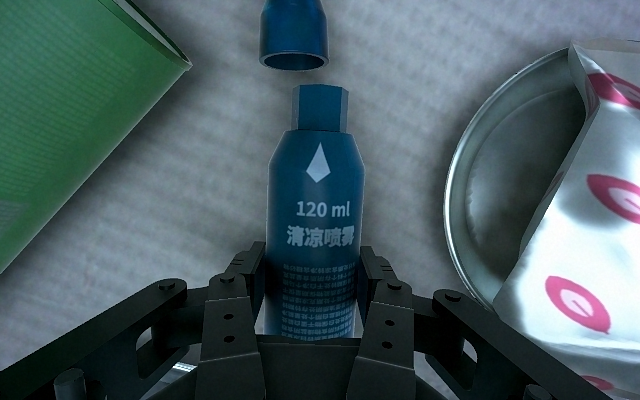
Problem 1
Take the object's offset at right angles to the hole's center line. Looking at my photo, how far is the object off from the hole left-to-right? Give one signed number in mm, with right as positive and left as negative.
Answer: +10.9 mm
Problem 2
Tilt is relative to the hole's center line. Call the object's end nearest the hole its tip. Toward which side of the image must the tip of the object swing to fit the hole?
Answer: Left
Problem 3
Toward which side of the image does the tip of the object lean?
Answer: Right
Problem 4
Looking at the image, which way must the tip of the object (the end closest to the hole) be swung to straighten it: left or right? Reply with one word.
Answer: left
